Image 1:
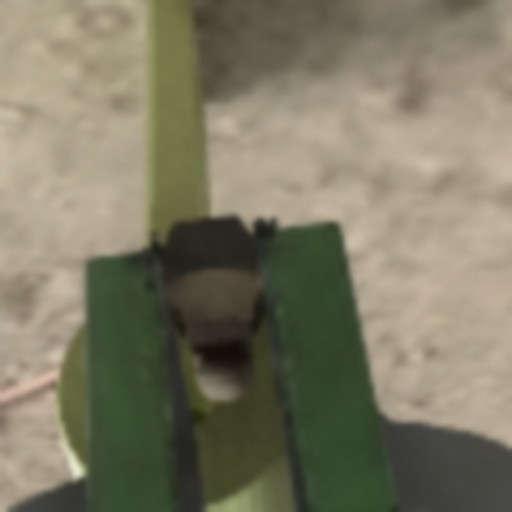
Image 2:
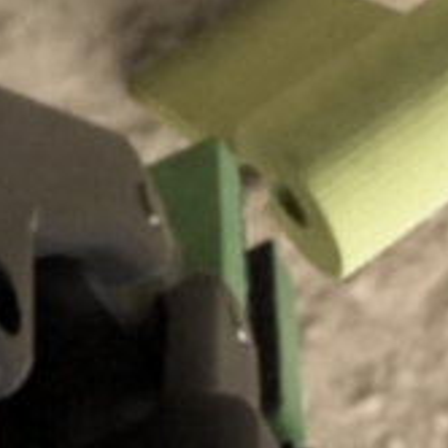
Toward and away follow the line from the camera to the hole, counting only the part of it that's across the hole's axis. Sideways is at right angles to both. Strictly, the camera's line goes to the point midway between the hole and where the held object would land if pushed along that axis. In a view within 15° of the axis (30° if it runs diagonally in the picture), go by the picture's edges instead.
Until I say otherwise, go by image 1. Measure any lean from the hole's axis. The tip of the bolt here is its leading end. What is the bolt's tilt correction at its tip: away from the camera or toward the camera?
The tip needs 3° toward the camera.
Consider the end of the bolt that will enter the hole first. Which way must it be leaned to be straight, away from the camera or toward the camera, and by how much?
Toward the camera, 3°
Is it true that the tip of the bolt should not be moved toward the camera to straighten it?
No
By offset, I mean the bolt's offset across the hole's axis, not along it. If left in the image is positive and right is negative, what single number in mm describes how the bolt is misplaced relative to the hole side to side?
-5.0 mm
